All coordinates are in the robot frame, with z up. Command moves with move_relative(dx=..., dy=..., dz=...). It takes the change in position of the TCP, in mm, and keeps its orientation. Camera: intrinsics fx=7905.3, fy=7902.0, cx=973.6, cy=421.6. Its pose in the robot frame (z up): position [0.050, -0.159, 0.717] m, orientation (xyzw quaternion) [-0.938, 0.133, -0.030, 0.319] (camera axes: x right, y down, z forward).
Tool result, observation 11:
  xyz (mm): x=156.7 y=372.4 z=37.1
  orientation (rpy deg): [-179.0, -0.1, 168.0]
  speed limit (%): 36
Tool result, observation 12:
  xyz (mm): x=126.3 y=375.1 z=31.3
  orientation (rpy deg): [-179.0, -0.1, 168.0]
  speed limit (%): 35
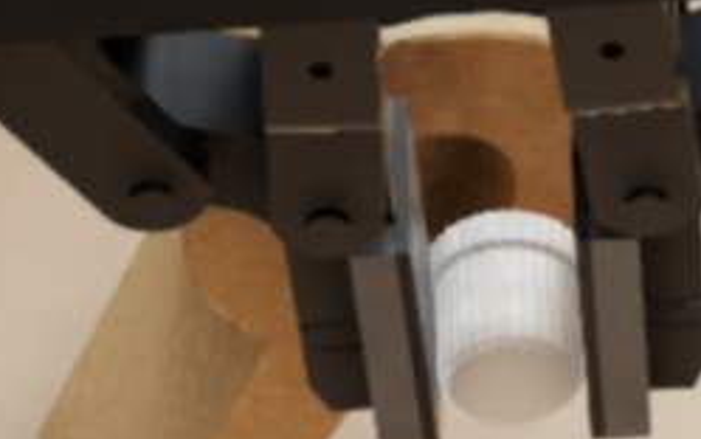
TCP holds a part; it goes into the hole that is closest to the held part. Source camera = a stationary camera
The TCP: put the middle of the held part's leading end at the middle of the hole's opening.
move_relative(dx=-6.5, dy=14.6, dz=-4.9)
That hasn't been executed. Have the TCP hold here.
move_relative(dx=0.0, dy=0.0, dz=0.0)
